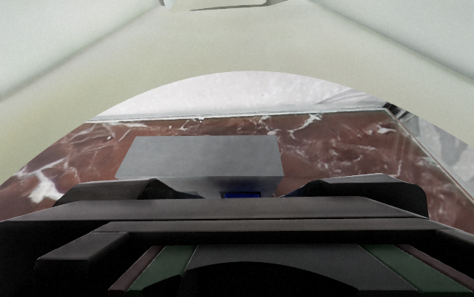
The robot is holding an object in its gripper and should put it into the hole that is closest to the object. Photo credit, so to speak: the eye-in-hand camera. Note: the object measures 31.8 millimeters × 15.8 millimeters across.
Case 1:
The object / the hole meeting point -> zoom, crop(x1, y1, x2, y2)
crop(180, 150, 280, 250)
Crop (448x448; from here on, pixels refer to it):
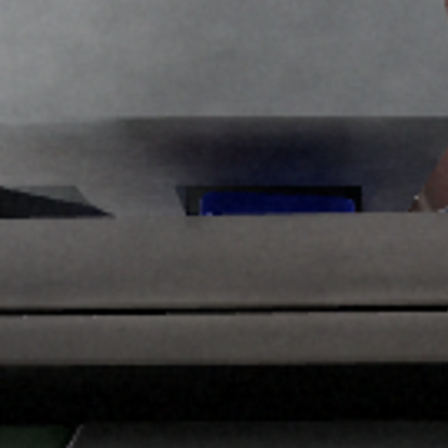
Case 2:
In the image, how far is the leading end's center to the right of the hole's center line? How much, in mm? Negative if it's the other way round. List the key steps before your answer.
Leading end at (276,202), hole at (274,201)
Gap along the axis ≈ 0.6 mm
Pushed straight in, it lands at (276,198)
Its miss has a component of 1.4 px right
Scale that way ≈ 5.67 px/mm
Offset = 1.4 / 5.67 = 0.2 mm
Final answer: 0.2
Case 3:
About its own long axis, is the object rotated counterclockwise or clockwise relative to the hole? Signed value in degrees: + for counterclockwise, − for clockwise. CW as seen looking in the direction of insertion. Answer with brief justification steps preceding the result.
Across its leading end, its midline runs from (200,198) to (350,205)
Matched to the hole, that would run from (200,202) to (352,201)
So it's rolled about 9° clockwise
Final answer: -9
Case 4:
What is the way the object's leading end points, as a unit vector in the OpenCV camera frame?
[0.00, -0.82, 0.57]
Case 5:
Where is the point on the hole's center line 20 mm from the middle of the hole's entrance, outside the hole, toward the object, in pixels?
(276,328)
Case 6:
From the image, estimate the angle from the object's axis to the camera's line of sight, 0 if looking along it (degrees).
74 deg
